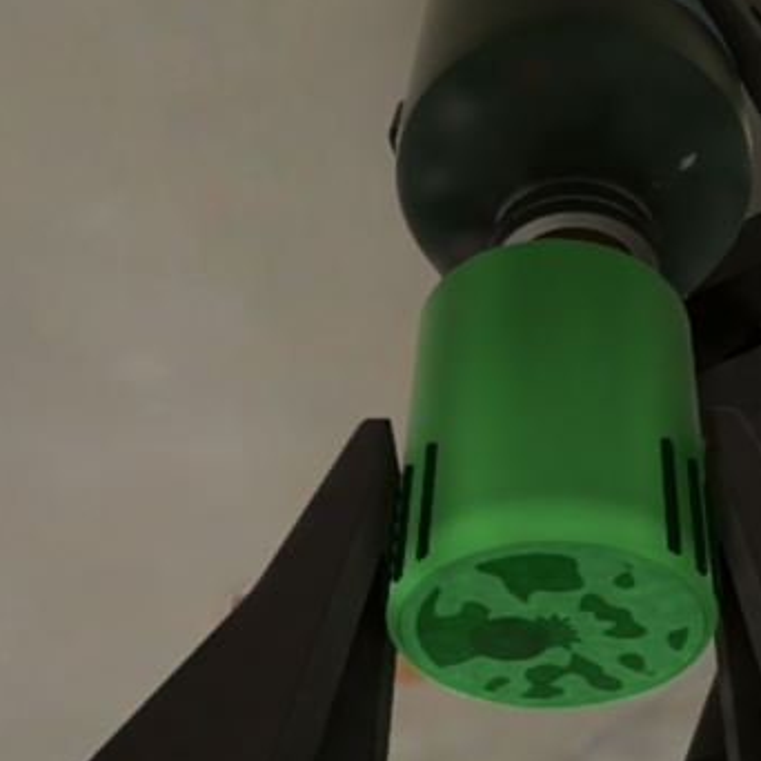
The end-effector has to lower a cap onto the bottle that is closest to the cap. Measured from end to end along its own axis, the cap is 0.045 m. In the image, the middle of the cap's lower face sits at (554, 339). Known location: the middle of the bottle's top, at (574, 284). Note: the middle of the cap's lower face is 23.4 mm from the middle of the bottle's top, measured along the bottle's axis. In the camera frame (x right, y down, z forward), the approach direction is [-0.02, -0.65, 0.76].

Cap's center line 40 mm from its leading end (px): (552, 592)
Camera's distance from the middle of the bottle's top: 19.7 cm
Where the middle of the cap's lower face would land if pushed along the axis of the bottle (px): (555, 237)
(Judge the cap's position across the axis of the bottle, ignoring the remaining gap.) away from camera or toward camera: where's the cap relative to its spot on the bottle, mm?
toward camera, 8.8 mm
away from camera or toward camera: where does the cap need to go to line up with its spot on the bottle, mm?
away from camera, 8.8 mm
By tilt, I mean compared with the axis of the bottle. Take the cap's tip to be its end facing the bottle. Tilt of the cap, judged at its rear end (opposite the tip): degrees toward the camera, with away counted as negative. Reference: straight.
-5°
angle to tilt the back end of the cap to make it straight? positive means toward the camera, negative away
+5°
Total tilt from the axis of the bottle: 5°
